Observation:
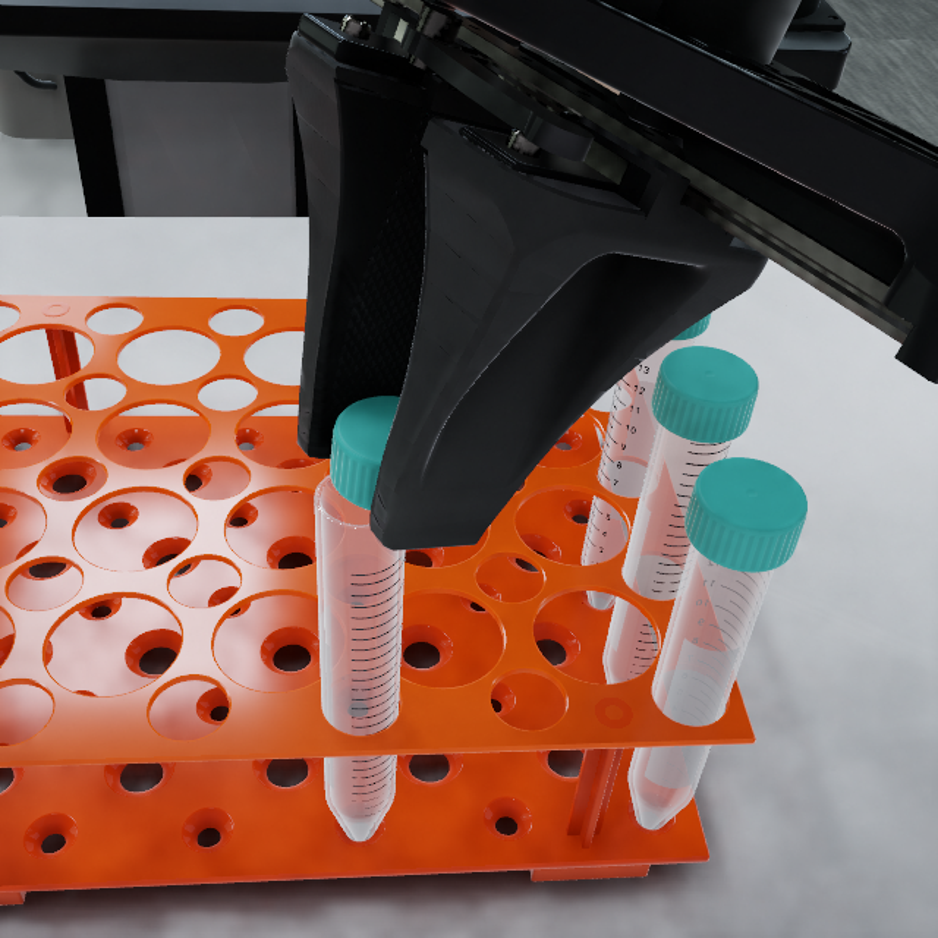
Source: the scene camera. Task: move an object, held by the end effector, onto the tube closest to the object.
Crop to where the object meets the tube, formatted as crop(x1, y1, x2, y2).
crop(260, 340, 500, 580)
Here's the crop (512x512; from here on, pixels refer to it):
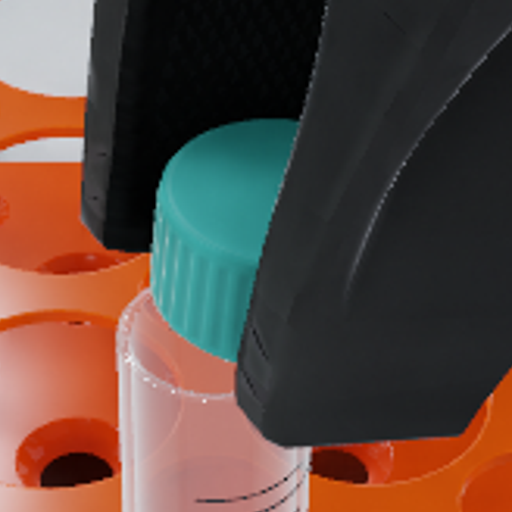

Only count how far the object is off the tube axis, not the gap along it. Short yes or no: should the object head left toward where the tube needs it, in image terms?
Yes

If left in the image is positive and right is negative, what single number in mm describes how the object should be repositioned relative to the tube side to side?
+5 mm

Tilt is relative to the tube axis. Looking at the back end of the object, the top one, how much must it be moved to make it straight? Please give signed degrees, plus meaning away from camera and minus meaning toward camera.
-2°

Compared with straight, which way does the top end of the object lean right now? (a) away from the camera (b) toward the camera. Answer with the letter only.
a

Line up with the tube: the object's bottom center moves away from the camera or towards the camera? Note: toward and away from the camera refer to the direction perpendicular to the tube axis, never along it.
towards

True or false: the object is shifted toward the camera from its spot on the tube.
False

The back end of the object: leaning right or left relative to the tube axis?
right

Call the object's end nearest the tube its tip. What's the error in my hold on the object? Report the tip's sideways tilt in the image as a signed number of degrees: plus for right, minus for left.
-3°
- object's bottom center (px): [276, 288]
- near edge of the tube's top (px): [213, 403]
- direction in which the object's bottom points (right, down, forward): [-0.13, 0.77, 0.62]
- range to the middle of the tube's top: 20.4 cm
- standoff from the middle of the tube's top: 2 mm
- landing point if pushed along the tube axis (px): [275, 309]
